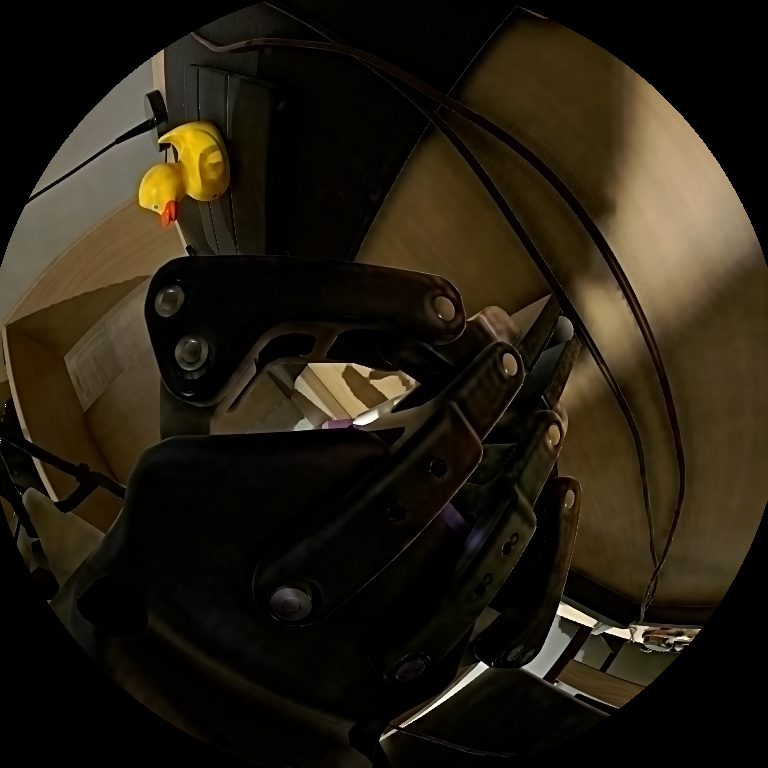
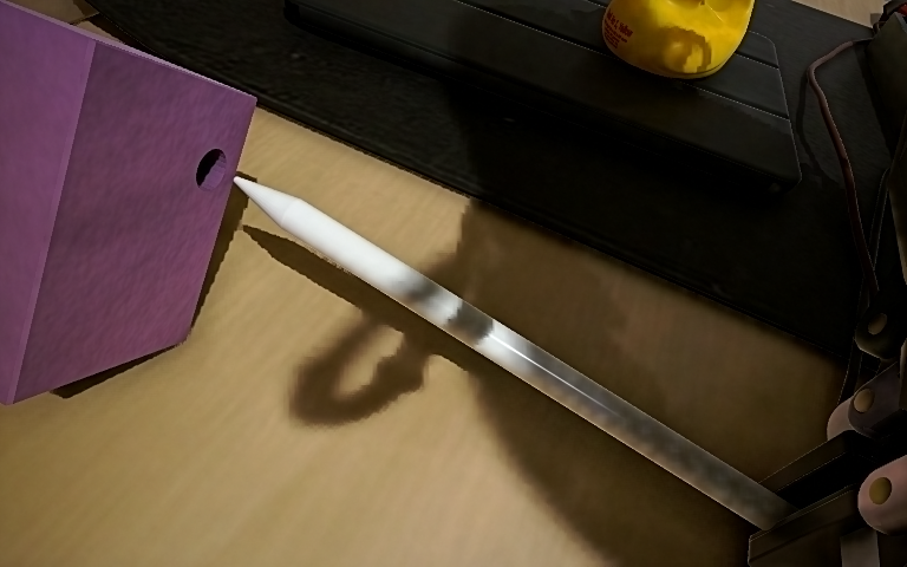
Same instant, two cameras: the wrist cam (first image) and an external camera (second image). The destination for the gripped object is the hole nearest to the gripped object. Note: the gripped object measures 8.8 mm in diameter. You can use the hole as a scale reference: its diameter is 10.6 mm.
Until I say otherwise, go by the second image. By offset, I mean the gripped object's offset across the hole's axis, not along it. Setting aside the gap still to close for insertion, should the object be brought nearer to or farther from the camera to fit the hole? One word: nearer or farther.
nearer

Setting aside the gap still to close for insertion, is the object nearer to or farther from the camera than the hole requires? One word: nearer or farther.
farther

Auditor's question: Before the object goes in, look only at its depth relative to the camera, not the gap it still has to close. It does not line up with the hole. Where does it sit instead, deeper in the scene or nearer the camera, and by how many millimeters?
Deeper in the scene, 6.5 mm

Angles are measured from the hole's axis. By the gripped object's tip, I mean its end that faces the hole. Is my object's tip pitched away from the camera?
No.

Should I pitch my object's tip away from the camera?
Yes.

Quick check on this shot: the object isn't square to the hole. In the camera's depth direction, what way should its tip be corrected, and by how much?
Away from the camera, 5°

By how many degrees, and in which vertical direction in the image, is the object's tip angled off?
9° up

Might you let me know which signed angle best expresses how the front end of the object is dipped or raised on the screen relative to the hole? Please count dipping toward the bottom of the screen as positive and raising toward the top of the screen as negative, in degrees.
-9°
